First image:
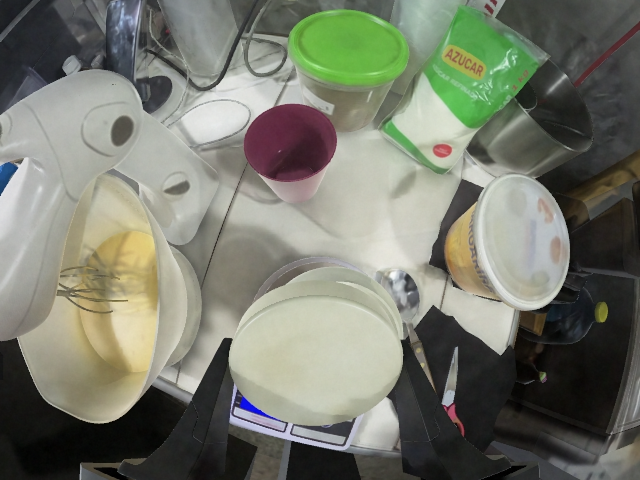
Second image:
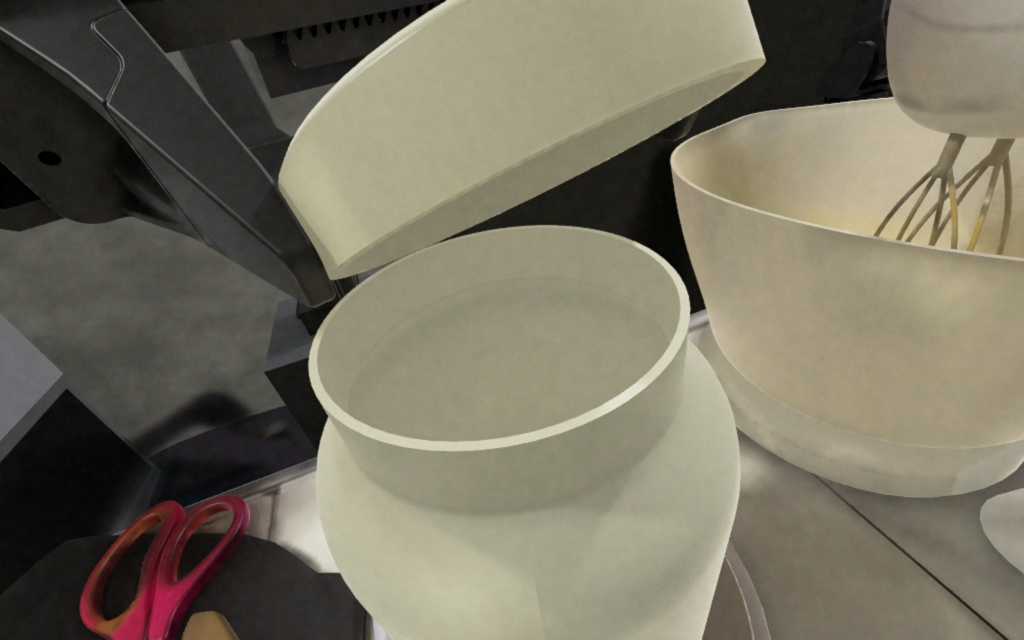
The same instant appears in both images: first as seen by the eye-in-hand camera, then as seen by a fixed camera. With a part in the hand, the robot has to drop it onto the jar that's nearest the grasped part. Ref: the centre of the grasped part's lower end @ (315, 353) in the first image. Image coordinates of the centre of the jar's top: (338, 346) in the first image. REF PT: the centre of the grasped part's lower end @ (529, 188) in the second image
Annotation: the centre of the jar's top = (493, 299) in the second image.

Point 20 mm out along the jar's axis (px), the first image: (342, 353)
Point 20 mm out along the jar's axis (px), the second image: (472, 201)
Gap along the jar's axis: 18.1 mm
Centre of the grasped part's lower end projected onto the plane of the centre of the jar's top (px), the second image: (540, 272)
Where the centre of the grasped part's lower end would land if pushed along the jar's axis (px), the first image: (315, 347)
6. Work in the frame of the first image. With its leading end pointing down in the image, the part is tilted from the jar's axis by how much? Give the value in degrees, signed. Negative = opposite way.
-27
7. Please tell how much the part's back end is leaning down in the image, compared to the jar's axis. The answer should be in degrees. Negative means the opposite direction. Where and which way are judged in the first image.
27
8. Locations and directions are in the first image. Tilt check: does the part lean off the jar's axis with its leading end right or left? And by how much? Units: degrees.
Left, 1°
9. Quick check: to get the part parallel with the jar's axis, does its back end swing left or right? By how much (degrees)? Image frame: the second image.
Right, 15°
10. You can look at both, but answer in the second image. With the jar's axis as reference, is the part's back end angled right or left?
Left
